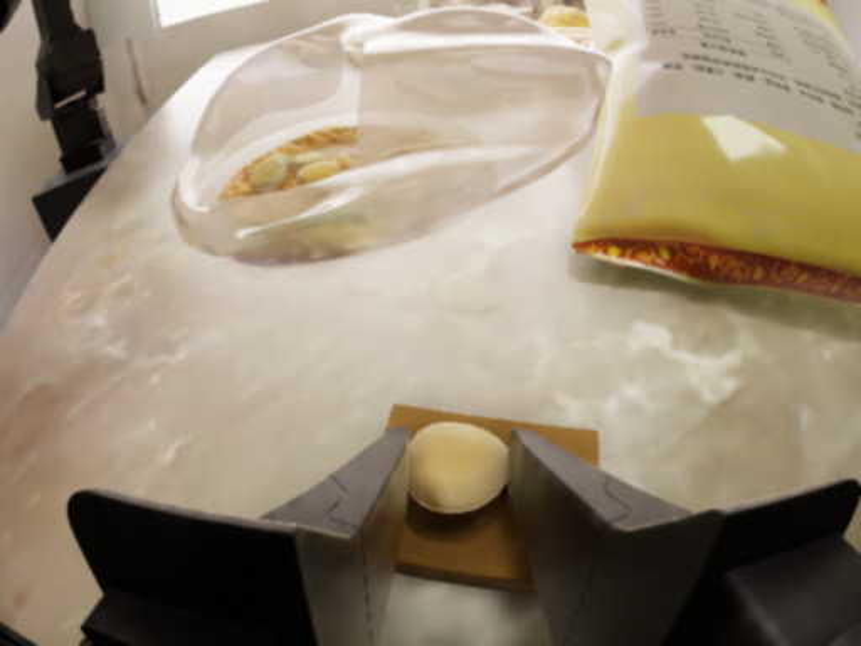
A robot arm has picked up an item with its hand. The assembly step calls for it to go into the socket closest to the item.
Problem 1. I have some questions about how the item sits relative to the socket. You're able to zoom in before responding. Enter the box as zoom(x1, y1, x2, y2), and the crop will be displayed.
zoom(310, 340, 540, 570)
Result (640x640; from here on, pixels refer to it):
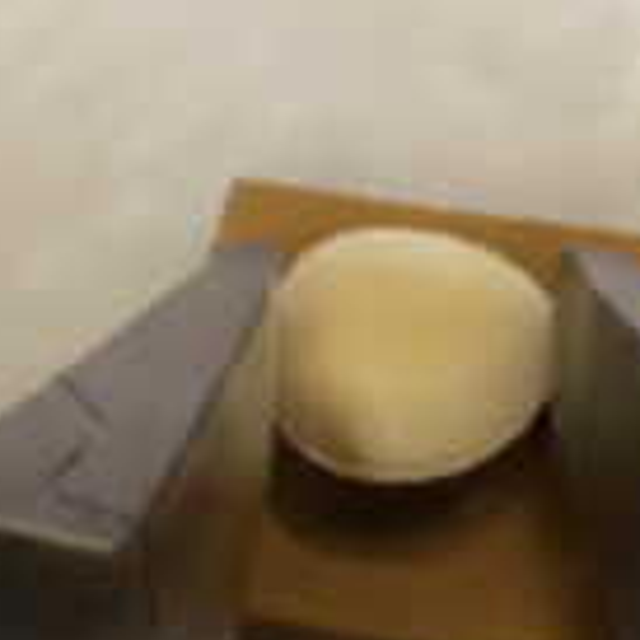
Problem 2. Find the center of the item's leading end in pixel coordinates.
(406, 375)
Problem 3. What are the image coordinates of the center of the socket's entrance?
(398, 415)
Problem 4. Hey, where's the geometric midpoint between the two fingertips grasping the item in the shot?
(393, 301)
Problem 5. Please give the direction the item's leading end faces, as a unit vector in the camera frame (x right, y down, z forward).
[-0.03, 0.83, 0.56]
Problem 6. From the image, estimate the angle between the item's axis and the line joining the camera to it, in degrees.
36°
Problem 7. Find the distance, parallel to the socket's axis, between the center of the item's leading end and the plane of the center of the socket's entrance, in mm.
4 mm
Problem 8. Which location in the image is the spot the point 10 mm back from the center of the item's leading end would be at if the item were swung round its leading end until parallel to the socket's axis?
(408, 324)
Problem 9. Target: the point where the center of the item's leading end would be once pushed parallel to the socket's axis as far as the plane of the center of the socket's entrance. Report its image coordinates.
(405, 392)
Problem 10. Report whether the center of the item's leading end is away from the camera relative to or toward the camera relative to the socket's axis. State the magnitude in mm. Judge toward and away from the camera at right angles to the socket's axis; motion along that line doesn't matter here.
Away, 2 mm
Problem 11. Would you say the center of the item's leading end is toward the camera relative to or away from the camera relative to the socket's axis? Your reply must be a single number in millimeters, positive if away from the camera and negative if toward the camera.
2
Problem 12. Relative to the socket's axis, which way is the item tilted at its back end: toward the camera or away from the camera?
Away
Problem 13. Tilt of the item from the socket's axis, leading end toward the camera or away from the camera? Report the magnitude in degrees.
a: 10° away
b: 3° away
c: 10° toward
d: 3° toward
c
